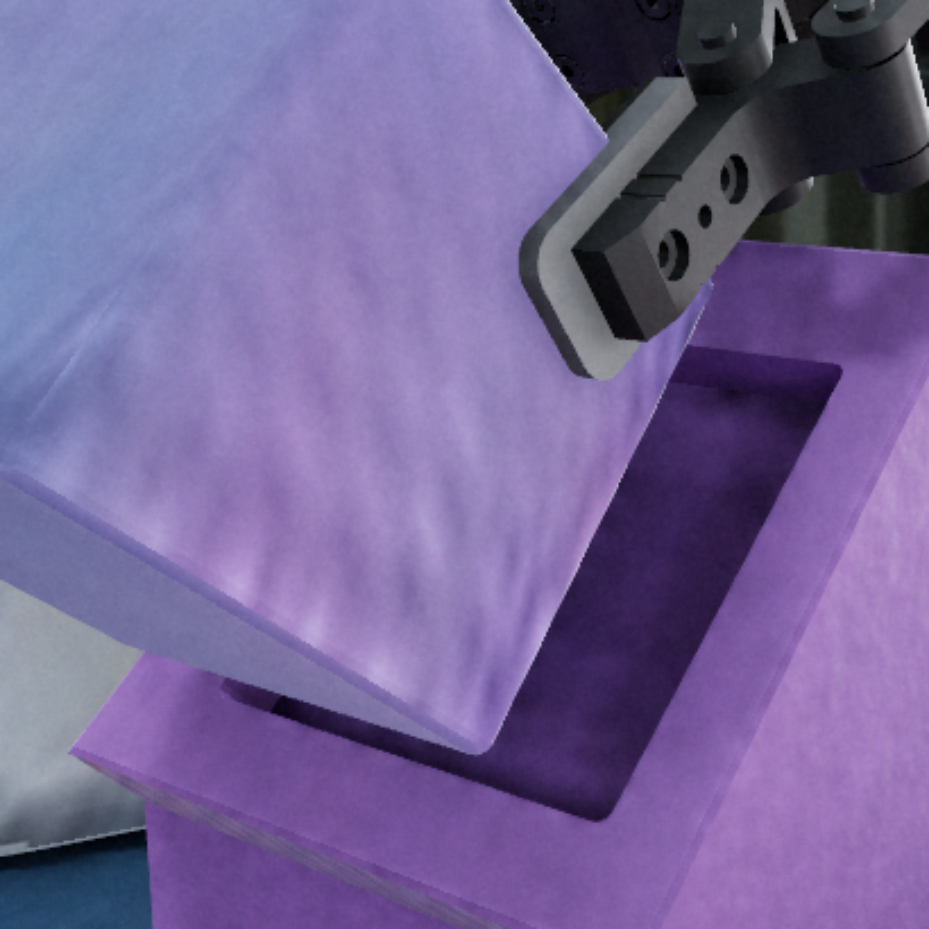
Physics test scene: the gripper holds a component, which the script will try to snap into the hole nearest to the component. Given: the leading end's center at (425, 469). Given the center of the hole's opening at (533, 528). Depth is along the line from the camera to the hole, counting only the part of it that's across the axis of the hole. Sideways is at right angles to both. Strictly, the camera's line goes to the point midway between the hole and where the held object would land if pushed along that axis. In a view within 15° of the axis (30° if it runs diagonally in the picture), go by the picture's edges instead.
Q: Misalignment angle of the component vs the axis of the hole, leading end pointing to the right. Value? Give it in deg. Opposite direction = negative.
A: 7
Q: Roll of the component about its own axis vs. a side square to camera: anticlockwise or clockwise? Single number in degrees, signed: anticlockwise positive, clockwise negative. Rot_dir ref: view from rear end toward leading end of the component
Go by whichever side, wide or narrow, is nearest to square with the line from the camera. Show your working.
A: Across its leading end, its midline runs from (297, 701) to (536, 270)
Square to the camera, that would run from (243, 666) to (594, 288)
So it's rolled about 21° anticlockwise
Final answer: 21
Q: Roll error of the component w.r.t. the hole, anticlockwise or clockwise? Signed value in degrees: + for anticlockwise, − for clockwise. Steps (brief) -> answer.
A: Across its leading end, its midline runs from (297, 701) to (536, 270)
Matched to the hole, that would run from (296, 700) to (537, 270)
So it's rolled about 0°
Final answer: 0
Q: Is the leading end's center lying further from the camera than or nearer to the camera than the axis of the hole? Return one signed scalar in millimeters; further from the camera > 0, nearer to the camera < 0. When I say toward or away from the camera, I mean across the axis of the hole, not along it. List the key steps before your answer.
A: Leading end at (425, 469), hole at (533, 528)
Gap along the axis ≈ 13.1 mm
Pushed straight in, it lands at (471, 521)
Its miss has a component of 43.8 px further from the camera
Scale that way ≈ 4.5 px/mm
Offset = 43.8 / 4.5 = 9.7 mm
Final answer: 9.7
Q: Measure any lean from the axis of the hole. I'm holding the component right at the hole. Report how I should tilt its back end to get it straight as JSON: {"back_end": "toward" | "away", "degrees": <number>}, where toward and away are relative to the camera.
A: {"back_end": "away", "degrees": 2}
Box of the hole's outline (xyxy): [214, 318, 847, 826]
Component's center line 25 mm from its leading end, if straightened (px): (324, 354)
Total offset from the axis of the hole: 11.6 mm
